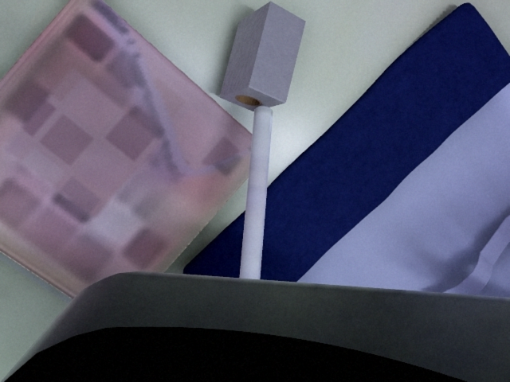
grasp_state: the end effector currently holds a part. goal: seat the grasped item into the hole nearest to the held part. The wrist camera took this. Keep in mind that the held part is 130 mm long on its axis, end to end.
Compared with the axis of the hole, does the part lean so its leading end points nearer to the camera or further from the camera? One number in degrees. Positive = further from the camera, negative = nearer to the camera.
8.7

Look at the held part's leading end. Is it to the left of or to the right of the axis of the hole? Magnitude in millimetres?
right, 6.6 mm

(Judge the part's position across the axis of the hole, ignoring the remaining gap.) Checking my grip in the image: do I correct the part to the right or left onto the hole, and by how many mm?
Left, 6.6 mm

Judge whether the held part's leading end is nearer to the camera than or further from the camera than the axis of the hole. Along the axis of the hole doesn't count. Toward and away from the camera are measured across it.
nearer

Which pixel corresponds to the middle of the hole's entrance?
[248, 100]

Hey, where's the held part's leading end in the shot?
[263, 108]

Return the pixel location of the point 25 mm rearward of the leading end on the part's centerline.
[258, 168]

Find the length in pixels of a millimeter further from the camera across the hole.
0.8

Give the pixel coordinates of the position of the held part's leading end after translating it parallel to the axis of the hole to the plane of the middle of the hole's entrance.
[265, 101]
